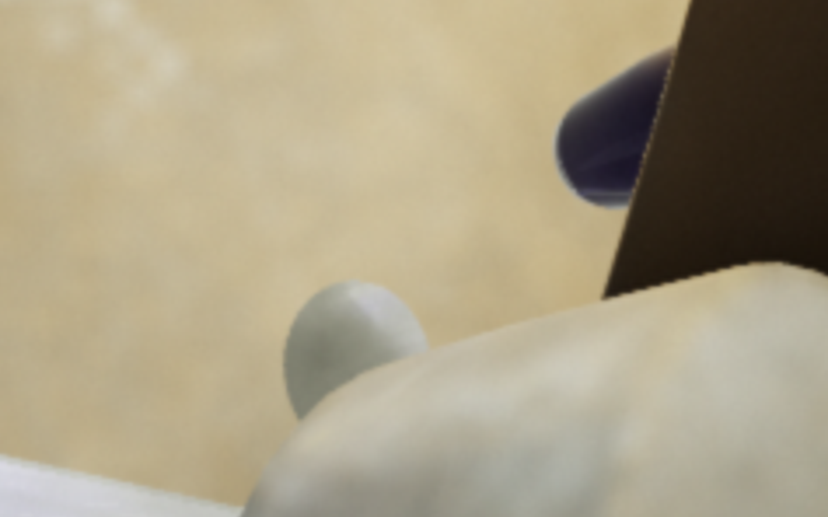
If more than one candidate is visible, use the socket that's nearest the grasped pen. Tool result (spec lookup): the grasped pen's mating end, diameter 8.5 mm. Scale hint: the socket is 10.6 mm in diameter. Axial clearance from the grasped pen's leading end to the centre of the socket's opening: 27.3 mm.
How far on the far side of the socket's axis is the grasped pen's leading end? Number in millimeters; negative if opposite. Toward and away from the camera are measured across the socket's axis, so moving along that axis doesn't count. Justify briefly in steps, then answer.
Leading end at x=582, y=158, socket at x=360, y=368
Gap along the axis ≈ 27.3 mm
Pushed straight in, it lands at x=277, y=265
Its miss has a component of 51.3 px towards the camera
Scale that way ≈ 14.27 px/mm
Offset = 51.3 / 14.27 = 3.6 mm
Answer: -3.6

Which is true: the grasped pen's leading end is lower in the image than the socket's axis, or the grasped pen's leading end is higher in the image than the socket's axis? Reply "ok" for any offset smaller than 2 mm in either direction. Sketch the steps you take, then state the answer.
Leading end at x=582, y=158, socket at x=360, y=368
Gap along the axis ≈ 27.3 mm
Pushed straight in, it lands at x=277, y=265
Its miss has a component of 122.8 px up in the image
Scale that way ≈ 16.75 px/mm
Offset = 122.8 / 16.75 = 7.3 mm
Answer: higher

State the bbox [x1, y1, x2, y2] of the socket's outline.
[283, 281, 432, 458]

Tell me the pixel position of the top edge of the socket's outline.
x=336, y=283
